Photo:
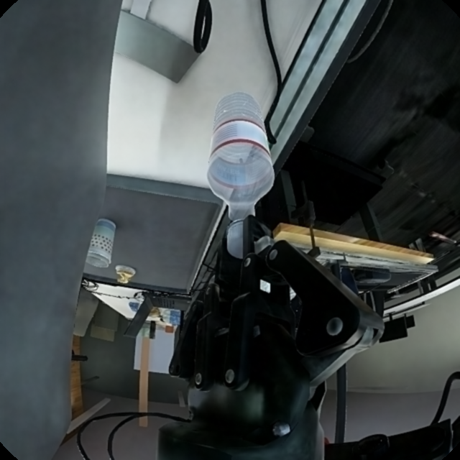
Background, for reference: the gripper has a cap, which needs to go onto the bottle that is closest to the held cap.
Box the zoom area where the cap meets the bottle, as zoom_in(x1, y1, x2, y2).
zoom_in(180, 150, 300, 270)
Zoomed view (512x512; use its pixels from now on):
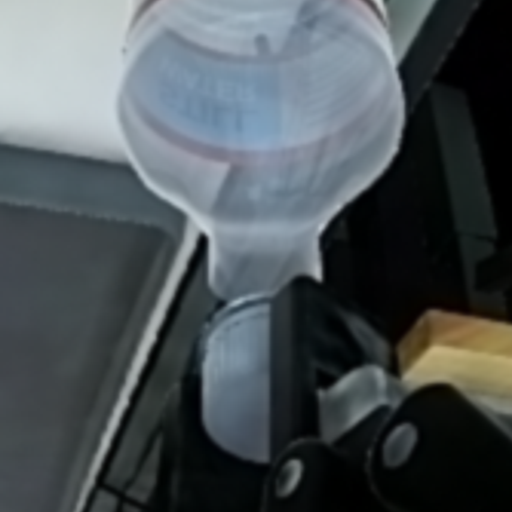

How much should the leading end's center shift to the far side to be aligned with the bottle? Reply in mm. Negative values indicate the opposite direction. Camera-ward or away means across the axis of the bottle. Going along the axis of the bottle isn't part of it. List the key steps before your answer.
Leading end at (276, 347), bottle at (263, 231)
Gap along the axis ≈ 34.6 mm
Pushed straight on, it lands at (271, 196)
Its miss has a component of 34.7 px to the near side
Scale that way ≈ 3.11 px/mm
Offset = 34.7 / 3.11 = 11.2 mm
=> 11.2

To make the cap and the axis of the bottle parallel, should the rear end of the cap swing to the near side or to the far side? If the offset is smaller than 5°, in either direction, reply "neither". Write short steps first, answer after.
If it were straight, the cap would be seen about 59° from end-on
It's seen about 46° from end-on
Its rear end leans 59 - 46 = 13° to the near side, so its leading end points to the far side
=> Far side

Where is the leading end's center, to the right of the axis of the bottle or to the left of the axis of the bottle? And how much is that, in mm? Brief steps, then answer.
Leading end at (276, 347), bottle at (263, 231)
Gap along the axis ≈ 34.6 mm
Pushed straight on, it lands at (271, 196)
Its miss has a component of 8.6 px right
Scale that way ≈ 4.96 px/mm
Offset = 8.6 / 4.96 = 1.7 mm
=> Right, 1.7 mm

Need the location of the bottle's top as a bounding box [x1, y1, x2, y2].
[206, 194, 320, 265]

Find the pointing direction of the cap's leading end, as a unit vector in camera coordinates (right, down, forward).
[0.01, -0.71, 0.70]

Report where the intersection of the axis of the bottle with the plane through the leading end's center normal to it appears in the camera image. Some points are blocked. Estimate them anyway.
(267, 378)
